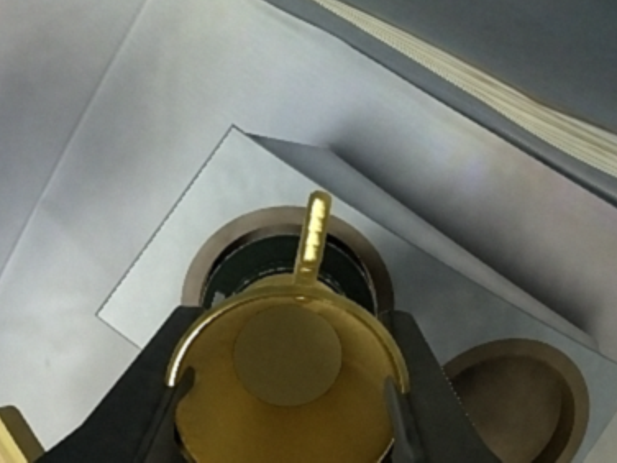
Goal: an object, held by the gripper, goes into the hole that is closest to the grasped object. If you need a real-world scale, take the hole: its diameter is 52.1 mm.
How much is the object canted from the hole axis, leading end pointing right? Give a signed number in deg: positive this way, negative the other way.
0
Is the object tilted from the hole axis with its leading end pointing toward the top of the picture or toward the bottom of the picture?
Down
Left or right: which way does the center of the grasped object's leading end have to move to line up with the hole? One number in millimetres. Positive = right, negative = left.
-0.2
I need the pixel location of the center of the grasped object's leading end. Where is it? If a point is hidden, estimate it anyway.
[288, 318]
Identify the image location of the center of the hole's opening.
[287, 309]
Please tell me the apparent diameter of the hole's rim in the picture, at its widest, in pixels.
178
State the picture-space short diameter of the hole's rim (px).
166
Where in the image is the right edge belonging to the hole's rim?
[376, 307]
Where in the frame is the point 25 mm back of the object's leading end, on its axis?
[288, 330]
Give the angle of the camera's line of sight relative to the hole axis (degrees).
12
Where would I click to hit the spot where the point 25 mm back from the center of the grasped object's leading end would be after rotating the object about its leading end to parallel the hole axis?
[288, 340]
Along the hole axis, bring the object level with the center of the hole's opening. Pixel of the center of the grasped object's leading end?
[288, 310]
